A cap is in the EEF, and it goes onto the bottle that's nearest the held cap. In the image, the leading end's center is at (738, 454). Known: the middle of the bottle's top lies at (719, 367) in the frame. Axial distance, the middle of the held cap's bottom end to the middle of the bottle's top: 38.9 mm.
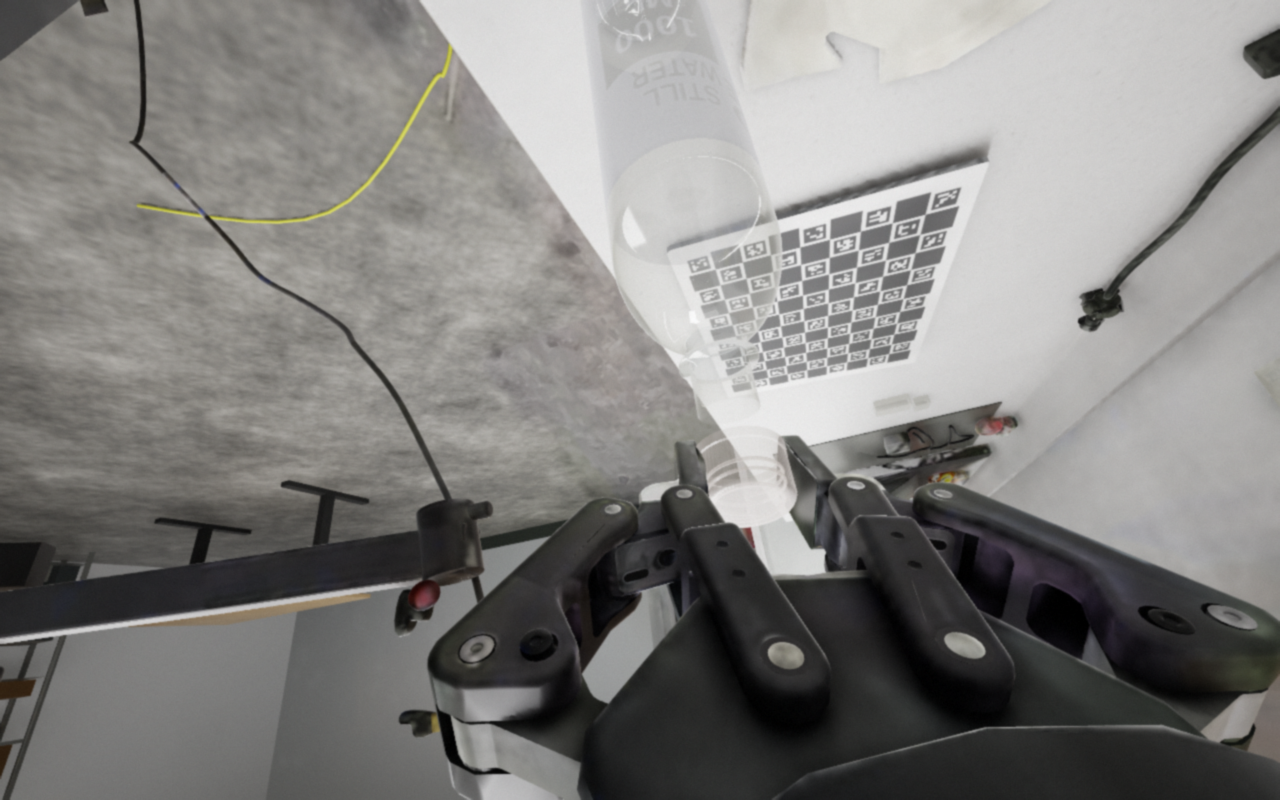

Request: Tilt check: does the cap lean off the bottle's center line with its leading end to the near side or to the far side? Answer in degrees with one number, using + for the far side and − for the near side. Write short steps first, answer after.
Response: If it were straight, the cap would be seen about 72° from end-on
It's seen about 56° from end-on
Its tail end leans 72 - 56 = 16° to the near side, so its leading end points to the far side
=> 16

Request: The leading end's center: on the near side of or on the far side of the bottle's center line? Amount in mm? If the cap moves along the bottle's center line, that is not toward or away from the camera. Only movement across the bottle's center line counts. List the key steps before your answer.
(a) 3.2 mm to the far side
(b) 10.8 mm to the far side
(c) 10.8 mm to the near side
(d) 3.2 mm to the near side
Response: Leading end at (738, 454), bottle at (719, 367)
Gap along the axis ≈ 38.9 mm
Pushed straight on, it lands at (716, 354)
Its miss has a component of 13.6 px to the near side
Scale that way ≈ 1.26 px/mm
Offset = 13.6 / 1.26 = 10.8 mm
=> c
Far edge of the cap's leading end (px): (743, 478)
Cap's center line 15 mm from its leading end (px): (746, 493)
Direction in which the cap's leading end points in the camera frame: [-0.03, -0.75, 0.66]
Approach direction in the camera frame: [-0.12, -0.89, 0.43]
